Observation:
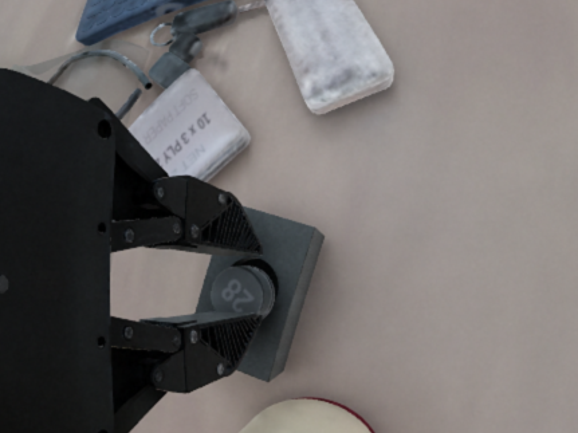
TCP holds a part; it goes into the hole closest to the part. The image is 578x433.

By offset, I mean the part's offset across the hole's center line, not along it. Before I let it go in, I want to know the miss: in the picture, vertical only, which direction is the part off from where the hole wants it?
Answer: Down

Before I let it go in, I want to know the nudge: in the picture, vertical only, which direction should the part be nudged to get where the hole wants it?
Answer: Up
